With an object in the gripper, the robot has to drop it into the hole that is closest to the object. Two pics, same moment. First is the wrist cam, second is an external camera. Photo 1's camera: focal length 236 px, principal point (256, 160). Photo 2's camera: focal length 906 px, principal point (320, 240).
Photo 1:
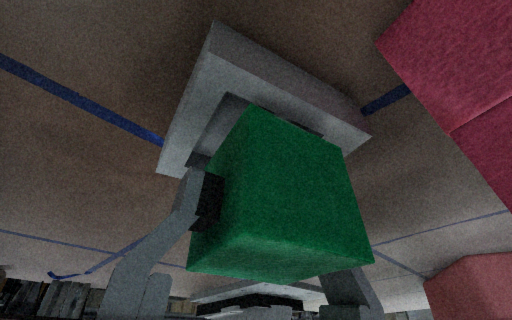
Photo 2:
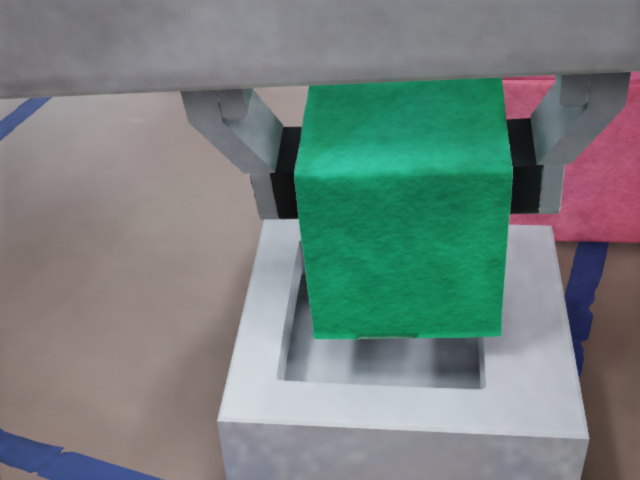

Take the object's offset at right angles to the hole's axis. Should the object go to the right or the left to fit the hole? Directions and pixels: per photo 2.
It should go to the left.
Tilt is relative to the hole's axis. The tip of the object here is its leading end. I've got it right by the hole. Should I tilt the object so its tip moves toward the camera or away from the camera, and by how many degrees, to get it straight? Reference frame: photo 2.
Tip toward the camera, 2°
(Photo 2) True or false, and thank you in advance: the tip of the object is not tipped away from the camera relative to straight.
False
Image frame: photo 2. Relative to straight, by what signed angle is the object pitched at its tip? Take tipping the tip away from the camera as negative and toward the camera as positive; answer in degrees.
-2°
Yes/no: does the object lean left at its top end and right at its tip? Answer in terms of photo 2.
yes
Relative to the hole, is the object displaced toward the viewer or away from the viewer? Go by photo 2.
Away from the viewer
